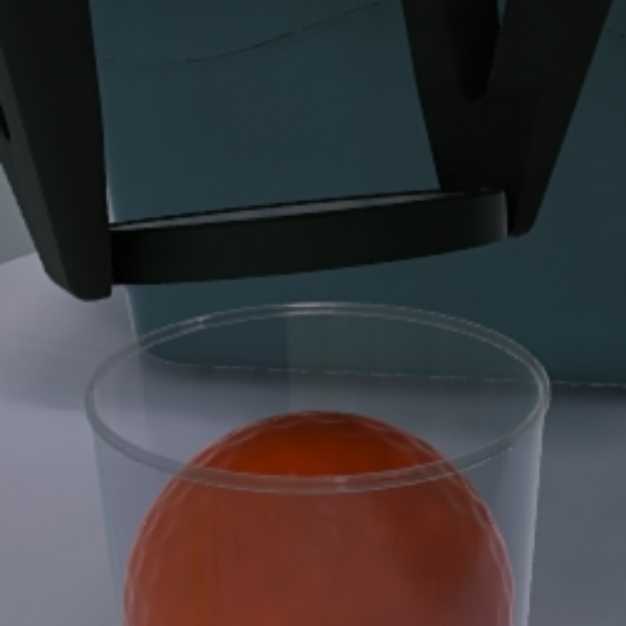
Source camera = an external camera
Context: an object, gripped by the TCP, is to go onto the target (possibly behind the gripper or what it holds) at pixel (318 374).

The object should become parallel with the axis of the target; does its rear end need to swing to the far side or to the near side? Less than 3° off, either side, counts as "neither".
Near side
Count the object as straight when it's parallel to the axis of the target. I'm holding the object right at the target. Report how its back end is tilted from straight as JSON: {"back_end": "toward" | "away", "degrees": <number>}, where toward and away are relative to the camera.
{"back_end": "away", "degrees": 12}
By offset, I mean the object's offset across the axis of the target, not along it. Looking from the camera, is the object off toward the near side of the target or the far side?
Far side
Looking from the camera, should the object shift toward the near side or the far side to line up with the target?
Near side
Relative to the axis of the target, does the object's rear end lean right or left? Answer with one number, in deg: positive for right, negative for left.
-5
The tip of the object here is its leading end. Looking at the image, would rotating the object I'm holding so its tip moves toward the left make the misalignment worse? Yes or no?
No
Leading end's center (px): (292,255)
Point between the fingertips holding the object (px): (304,258)
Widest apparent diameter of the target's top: 468 px
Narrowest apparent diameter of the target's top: 178 px
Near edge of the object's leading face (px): (285,274)
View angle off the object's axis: 86°
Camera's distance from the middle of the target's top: 11.1 cm
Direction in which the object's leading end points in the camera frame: [0.10, 0.96, 0.26]
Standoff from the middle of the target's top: 7.7 mm
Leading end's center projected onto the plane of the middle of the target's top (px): (294,321)
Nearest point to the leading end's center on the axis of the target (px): (316,300)
